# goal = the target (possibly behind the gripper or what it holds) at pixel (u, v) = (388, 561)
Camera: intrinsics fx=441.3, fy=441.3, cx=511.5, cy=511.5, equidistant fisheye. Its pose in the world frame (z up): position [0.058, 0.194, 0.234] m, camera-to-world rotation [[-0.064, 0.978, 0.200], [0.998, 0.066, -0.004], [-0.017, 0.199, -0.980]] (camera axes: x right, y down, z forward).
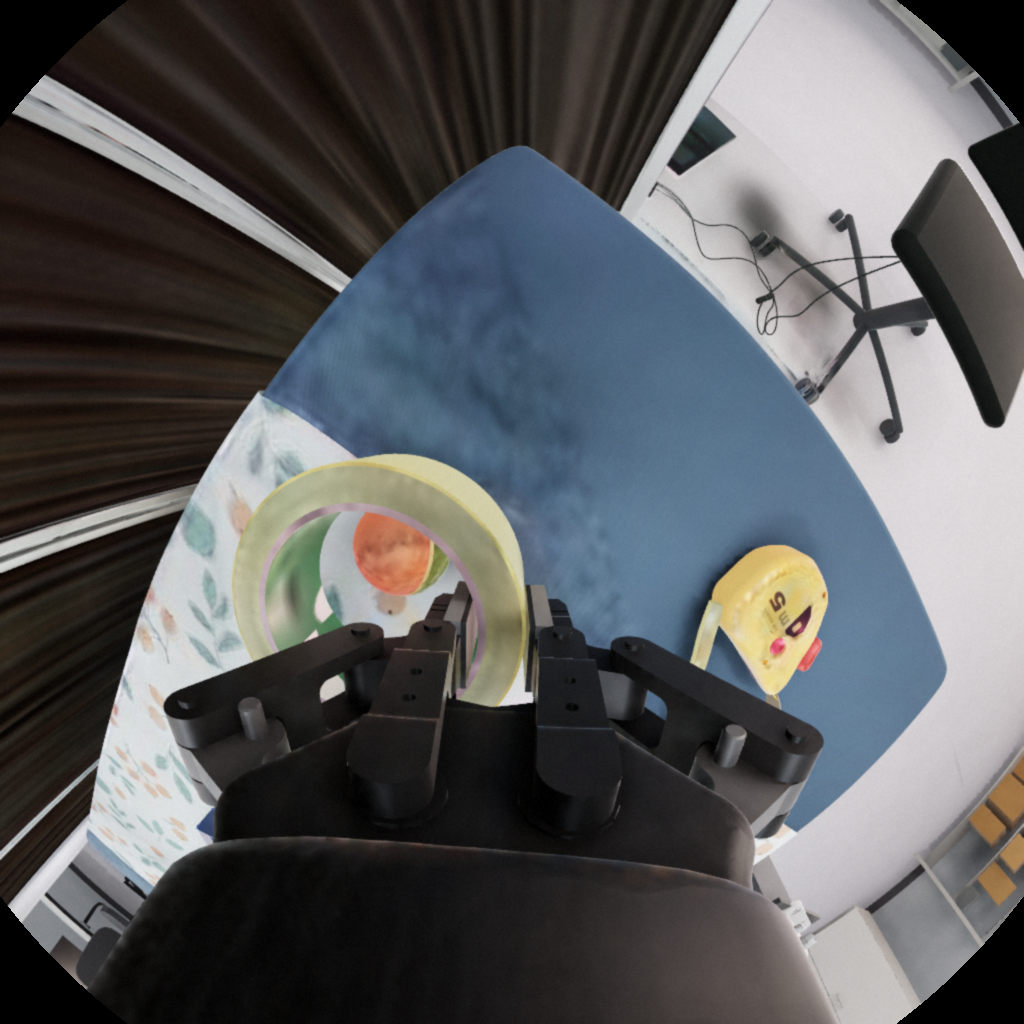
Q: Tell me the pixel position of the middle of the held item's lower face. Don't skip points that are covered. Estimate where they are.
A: (399, 578)
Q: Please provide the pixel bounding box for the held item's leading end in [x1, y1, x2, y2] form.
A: [290, 453, 523, 683]
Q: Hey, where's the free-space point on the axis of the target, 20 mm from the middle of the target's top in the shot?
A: (374, 576)
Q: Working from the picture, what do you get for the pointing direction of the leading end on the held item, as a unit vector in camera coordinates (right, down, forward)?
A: [0.01, -0.18, 0.98]
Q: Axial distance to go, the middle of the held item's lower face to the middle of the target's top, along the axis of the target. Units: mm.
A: 10 mm
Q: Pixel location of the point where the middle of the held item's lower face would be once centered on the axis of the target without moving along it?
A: (381, 568)
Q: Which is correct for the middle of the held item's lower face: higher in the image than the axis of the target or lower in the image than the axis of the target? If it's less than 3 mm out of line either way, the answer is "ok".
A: lower
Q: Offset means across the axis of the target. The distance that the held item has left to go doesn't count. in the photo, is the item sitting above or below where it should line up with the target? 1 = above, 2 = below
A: 2
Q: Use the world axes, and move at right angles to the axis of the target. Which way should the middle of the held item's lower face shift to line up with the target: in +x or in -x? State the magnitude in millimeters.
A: 4 mm -x
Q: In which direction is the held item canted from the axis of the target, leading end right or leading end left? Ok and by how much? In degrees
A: 0°
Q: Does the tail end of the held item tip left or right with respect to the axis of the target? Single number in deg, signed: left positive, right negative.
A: 0
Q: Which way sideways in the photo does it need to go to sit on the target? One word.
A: left
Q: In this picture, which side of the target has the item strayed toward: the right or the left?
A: It has strayed toward the right.
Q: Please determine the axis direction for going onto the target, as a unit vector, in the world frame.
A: [0.00, 0.00, -1.00]
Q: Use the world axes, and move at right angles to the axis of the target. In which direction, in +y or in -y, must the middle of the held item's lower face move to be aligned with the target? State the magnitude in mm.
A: 8 mm -y
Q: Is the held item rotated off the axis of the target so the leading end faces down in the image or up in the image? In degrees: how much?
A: 1° down
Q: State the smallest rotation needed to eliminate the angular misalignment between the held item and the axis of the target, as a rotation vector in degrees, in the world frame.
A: [0, 1, 0]
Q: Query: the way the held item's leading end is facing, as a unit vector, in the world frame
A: [0.02, 0.00, -1.00]
